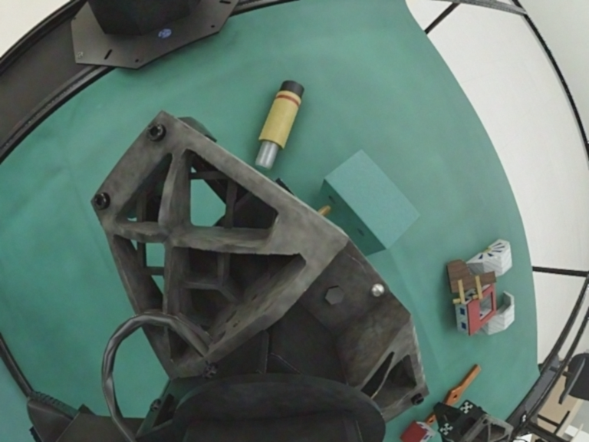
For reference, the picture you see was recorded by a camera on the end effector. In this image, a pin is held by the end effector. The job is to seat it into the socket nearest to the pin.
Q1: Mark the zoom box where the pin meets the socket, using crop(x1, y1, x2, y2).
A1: crop(290, 160, 390, 260)
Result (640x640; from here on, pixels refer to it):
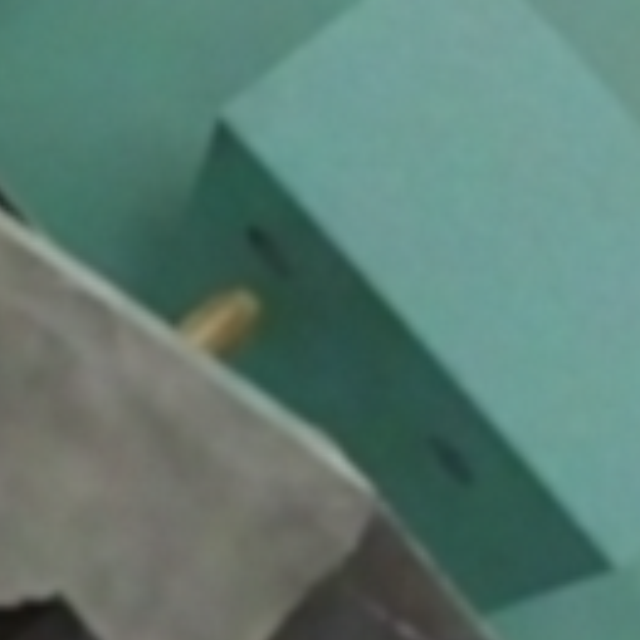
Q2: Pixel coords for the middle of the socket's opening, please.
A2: (268, 252)
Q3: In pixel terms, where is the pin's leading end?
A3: (252, 300)
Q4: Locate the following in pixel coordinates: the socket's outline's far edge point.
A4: (260, 259)
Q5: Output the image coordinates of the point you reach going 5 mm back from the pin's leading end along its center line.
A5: (217, 330)
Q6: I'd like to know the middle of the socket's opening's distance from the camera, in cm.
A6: 18.0 cm
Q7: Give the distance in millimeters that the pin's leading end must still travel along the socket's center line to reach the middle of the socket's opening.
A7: 4.9 mm
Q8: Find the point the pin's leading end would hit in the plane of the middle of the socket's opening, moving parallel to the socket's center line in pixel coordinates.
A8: (285, 272)
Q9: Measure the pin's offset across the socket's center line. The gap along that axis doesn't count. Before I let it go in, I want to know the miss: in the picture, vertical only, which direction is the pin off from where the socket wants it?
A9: Down
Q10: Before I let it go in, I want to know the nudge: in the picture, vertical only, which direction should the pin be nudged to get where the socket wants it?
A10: Up
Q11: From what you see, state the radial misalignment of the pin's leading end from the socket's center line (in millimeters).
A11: 2.9 mm
